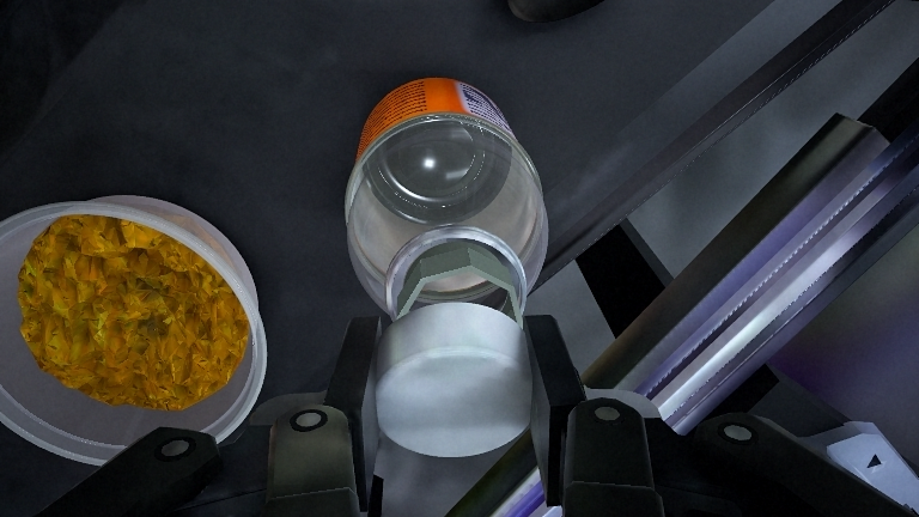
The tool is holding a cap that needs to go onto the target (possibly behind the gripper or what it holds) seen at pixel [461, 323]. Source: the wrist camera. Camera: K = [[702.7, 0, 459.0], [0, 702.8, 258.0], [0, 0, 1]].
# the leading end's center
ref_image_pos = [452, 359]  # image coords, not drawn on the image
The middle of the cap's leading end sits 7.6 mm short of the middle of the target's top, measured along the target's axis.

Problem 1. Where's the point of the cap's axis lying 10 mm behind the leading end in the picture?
[454, 395]

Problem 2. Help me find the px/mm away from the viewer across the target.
3.9

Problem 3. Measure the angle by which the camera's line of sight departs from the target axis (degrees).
30

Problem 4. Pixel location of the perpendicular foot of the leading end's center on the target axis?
[463, 341]

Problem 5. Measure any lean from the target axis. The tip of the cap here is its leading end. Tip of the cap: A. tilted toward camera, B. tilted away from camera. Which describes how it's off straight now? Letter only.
A

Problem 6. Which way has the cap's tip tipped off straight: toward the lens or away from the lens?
Toward the lens, by 15°.

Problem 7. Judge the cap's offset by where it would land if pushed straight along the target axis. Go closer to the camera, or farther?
Closer.

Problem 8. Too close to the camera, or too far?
Too far.
